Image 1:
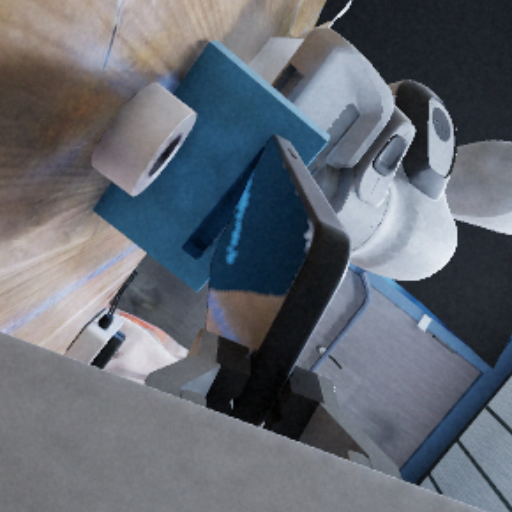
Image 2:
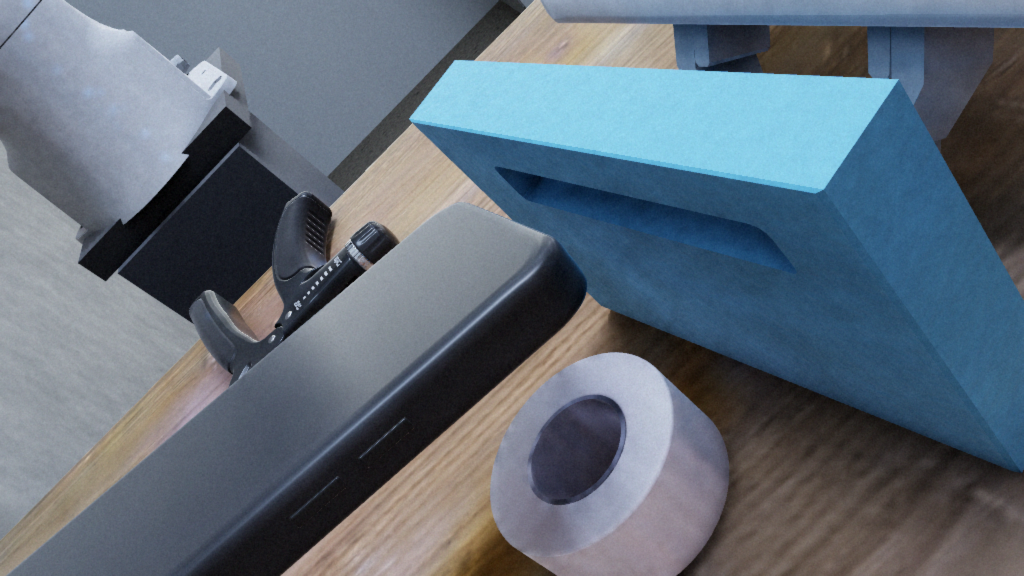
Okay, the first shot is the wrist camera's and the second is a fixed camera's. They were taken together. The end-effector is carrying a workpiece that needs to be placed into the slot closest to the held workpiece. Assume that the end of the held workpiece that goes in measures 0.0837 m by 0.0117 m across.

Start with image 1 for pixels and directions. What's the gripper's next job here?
Swing the workpiece's rear end 13.0° left, pivoting on its leading end. Twist it 13.1° clockwise, as seen from its rear end. Shift the workpiece 0.0146 m left and 0.0077 m down in the image. Then guide it straight in.
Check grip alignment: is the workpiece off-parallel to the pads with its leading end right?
No
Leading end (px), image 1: (248, 202)
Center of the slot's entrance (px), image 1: (229, 206)
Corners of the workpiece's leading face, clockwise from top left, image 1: (266, 140), (285, 148), (231, 259), (213, 252)
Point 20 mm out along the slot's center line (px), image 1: (221, 216)
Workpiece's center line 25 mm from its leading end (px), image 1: (250, 215)
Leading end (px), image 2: (518, 232)
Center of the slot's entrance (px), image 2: (618, 210)
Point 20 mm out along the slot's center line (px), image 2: (561, 290)
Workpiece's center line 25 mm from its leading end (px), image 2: (426, 311)
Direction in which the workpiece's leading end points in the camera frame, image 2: [0.75, -0.65, 0.10]
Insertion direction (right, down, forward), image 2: [0.58, -0.80, 0.15]
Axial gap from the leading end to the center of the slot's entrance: 0.0140 m
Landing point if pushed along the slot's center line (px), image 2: (556, 180)
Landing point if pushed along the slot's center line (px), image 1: (253, 194)
